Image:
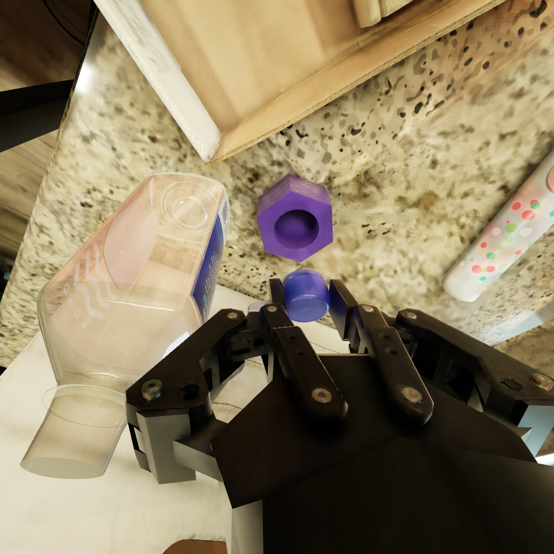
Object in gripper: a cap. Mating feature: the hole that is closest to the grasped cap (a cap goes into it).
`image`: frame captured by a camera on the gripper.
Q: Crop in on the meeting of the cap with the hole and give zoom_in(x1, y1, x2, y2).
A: zoom_in(220, 150, 390, 320)
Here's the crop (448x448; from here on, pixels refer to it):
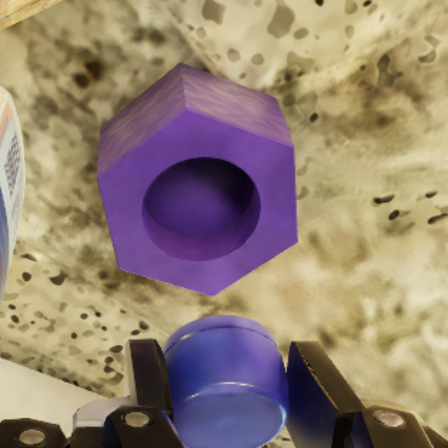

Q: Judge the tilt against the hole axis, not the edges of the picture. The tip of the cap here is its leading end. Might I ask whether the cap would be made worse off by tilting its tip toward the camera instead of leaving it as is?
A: Yes

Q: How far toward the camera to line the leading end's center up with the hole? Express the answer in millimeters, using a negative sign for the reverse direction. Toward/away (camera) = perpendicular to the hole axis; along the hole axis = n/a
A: +19.6

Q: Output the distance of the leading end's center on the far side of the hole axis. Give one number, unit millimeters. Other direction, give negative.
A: +19.6

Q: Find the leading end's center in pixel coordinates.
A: (218, 354)

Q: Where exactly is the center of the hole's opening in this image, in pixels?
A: (201, 212)

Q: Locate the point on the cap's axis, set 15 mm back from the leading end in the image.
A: (224, 401)

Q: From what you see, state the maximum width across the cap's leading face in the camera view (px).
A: 119

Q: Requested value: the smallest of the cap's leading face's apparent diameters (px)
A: 77

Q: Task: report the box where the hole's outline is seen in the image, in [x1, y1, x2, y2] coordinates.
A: [141, 157, 260, 261]

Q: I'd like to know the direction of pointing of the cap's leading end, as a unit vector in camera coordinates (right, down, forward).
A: [-0.04, -0.74, 0.68]

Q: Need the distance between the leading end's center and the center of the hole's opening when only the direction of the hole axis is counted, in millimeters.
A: 36.4

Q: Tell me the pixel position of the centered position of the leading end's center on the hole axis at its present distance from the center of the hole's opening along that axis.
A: (212, 292)

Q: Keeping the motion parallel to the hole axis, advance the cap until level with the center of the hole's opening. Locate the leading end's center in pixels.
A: (207, 270)
